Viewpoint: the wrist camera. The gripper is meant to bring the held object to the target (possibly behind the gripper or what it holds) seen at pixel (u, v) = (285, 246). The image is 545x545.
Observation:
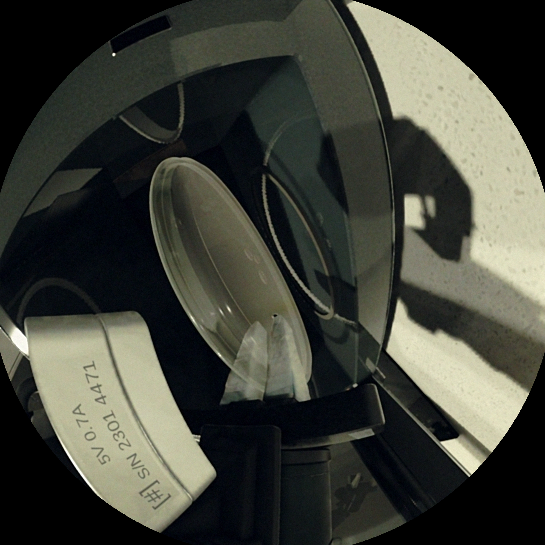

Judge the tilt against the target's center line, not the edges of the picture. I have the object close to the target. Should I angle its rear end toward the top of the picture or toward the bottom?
Top
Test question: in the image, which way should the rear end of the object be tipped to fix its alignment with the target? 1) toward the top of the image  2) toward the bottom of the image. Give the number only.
1
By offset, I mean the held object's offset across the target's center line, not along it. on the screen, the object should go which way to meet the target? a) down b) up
b
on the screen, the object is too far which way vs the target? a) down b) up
a
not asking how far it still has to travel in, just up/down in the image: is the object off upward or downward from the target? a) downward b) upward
a
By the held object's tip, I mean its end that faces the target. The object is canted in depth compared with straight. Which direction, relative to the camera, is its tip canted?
Toward the camera
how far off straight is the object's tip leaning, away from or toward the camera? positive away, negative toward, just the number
-14°
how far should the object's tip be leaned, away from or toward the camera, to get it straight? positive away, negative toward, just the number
+14°
